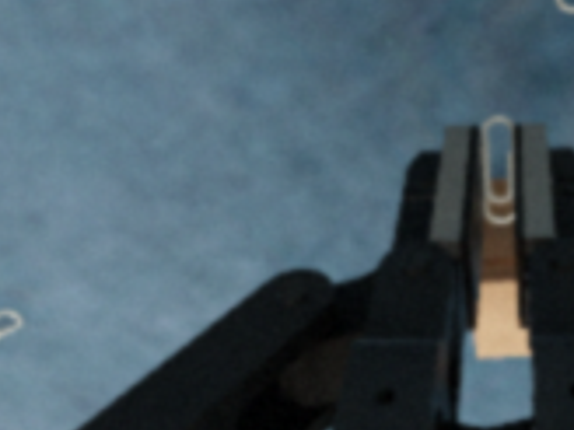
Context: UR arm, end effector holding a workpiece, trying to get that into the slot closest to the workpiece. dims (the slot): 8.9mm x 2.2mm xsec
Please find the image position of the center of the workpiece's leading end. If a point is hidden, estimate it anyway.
(502, 222)
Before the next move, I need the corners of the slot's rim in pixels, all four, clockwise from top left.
(485, 259), (524, 257), (525, 264), (485, 266)
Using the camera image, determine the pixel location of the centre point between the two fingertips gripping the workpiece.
(498, 181)
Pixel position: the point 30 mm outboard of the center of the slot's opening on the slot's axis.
(497, 154)
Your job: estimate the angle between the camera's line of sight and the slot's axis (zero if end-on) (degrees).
46.0
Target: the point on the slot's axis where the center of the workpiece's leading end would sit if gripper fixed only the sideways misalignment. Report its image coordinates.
(502, 229)
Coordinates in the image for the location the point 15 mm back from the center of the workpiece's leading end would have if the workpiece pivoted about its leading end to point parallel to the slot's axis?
(498, 168)
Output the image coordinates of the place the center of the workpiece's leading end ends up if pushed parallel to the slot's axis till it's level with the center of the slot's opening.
(504, 254)
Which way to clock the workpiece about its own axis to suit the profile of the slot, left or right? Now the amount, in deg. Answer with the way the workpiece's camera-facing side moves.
Can't tell exactly from this view: probably between 23.0 degrees left and 11.0 degrees right. A closer look or another angle would help.
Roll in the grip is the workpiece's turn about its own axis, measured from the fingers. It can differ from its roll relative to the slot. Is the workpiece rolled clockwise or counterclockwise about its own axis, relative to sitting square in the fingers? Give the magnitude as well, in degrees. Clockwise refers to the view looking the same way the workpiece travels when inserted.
Unclear from this view: probably between 21.0 degrees clockwise and 13.0 degrees counterclockwise. I'd look again from closer, or from another side.
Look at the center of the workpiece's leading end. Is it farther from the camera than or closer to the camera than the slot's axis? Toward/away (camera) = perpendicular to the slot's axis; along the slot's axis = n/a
farther
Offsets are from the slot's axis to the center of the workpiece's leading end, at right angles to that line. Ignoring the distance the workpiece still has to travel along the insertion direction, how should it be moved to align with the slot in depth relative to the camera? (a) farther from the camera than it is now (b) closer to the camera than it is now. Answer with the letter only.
b
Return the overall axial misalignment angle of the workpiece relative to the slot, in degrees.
2.1
